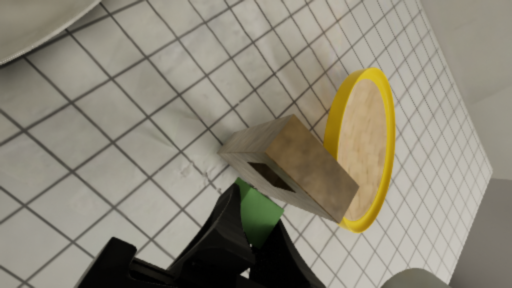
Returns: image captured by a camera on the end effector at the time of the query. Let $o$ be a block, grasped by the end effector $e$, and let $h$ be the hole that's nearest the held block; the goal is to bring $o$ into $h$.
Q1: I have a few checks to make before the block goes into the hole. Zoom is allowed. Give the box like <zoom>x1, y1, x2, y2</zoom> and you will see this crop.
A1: <zoom>220, 140, 320, 240</zoom>
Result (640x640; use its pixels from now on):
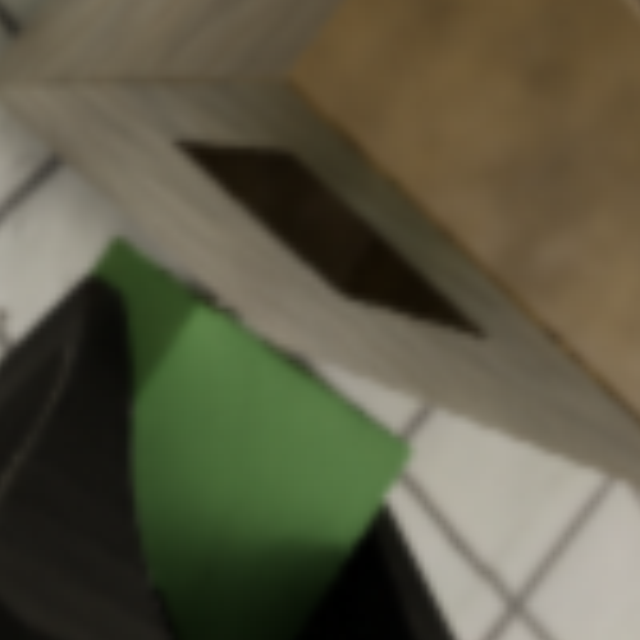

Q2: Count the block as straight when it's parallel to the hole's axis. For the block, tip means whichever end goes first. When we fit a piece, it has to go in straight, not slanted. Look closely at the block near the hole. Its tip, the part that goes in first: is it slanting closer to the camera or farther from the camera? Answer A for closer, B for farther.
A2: A

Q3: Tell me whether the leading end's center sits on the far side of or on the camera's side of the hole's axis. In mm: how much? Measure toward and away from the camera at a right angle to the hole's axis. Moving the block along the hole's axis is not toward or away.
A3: Unclear from this view: probably between 8 mm to the camera's side and 7 mm to the far side. A closer look or another angle would help.

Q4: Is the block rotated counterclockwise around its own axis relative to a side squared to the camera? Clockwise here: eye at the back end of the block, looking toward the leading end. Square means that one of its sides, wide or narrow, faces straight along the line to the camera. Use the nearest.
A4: no

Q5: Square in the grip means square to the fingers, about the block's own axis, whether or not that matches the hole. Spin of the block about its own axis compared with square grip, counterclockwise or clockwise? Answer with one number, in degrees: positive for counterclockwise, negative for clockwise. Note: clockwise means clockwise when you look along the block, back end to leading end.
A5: 1
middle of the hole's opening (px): (319,233)
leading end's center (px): (255,333)
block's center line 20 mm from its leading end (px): (162,472)
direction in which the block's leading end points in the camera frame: [0.57, -0.81, 0.16]
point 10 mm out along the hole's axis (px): (272,298)
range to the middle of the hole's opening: 16.3 cm
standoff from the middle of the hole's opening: 14 mm
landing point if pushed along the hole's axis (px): (319,244)
